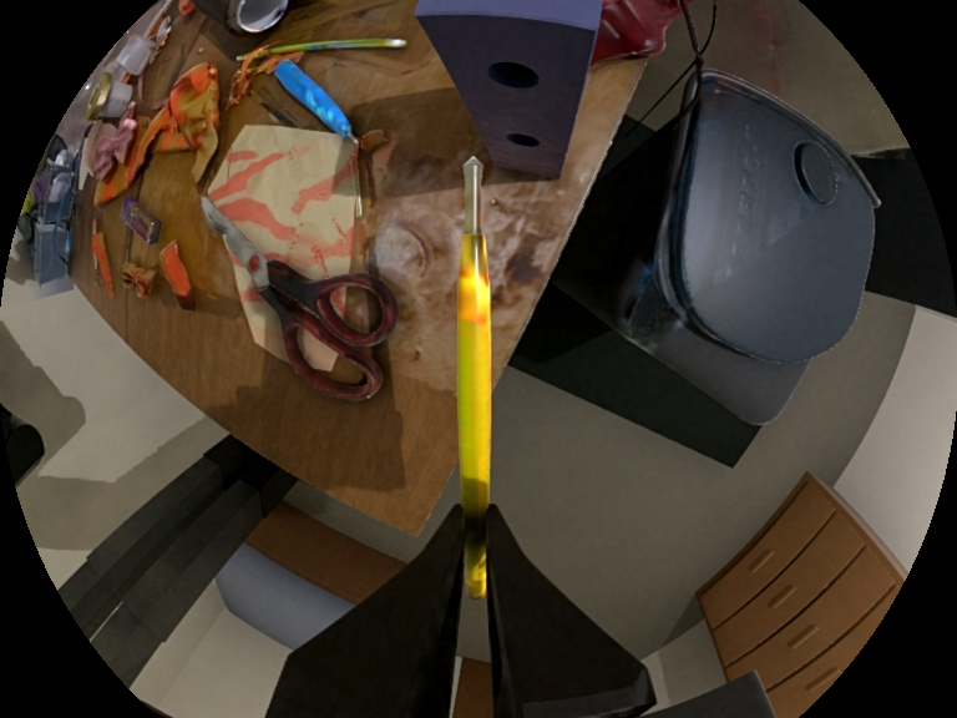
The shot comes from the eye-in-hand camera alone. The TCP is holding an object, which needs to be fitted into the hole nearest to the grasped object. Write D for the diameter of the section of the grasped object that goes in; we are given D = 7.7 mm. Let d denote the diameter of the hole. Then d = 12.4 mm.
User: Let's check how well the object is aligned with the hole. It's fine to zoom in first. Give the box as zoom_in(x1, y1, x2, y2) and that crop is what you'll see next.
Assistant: zoom_in(290, 0, 610, 320)
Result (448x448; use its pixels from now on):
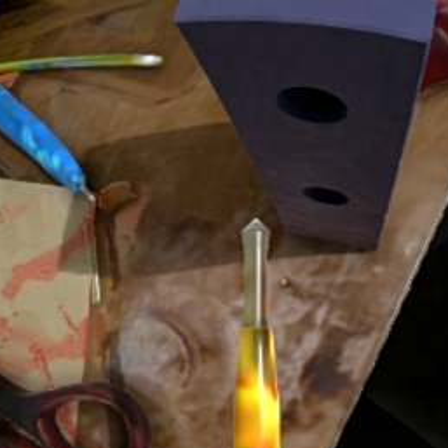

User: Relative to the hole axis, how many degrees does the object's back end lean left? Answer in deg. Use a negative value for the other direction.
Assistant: -12.1

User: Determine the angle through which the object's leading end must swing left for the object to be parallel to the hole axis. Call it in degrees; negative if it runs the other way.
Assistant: -12.1

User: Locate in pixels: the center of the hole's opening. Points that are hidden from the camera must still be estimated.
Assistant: [311, 106]

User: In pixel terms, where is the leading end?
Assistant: [255, 218]

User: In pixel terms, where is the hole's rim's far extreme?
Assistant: [306, 121]

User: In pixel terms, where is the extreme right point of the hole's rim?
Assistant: [348, 115]

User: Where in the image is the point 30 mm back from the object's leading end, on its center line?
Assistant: [256, 399]

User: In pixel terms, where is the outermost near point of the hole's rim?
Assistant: [317, 88]

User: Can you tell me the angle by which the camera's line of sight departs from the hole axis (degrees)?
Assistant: 59.5 degrees

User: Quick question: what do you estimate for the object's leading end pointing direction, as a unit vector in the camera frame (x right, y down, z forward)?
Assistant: [0.00, -0.94, -0.34]

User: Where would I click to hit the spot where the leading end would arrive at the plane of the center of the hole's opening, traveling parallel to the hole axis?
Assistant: [285, 102]

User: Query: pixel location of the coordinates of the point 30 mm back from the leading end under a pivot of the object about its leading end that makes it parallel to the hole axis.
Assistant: [217, 395]
